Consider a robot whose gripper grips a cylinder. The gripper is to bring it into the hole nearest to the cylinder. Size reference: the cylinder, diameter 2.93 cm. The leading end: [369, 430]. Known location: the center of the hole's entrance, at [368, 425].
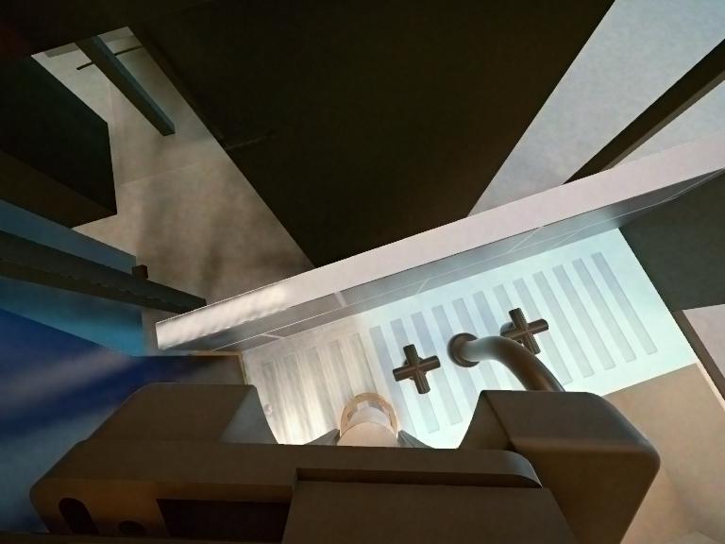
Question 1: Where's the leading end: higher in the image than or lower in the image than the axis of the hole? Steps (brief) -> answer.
Leading end at [369, 430], hole at [368, 425]
Gap along the axis ≈ 6.0 mm
Pushed straight in, it lands at [369, 428]
Its miss has a component of 2.7 px toward the bottom of the picture
Scale that way ≈ 1.56 px/mm
Offset = 2.7 / 1.56 = 1.7 mm
=> lower

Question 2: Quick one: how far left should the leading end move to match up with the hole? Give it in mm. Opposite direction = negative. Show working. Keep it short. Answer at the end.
Leading end at [369, 430], hole at [368, 425]
Gap along the axis ≈ 6.0 mm
Pushed straight in, it lands at [369, 428]
Its miss has a component of 0.6 px right
Scale that way ≈ 1.42 px/mm
Offset = 0.6 / 1.42 = 0.4 mm
=> 0.4

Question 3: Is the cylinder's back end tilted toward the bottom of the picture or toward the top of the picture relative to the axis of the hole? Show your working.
Leading end at [369, 430]
50 mm back along its center line: [369, 444]
If it were straight, that would be at [368, 453]
The difference has a component of 9.2 px toward the top of the picture
At about 2.13 px/mm, that's 9.2 / 2.13 = 4.3 mm
Its back end leans asin(4.3 / 50) = 5° that way, so its leading end points toward the bottom of the picture
=> up
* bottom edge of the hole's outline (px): [368, 451]
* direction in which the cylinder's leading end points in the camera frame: [0.02, 0.35, 0.94]
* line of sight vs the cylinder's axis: 7°
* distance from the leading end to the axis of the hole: 1.8 mm
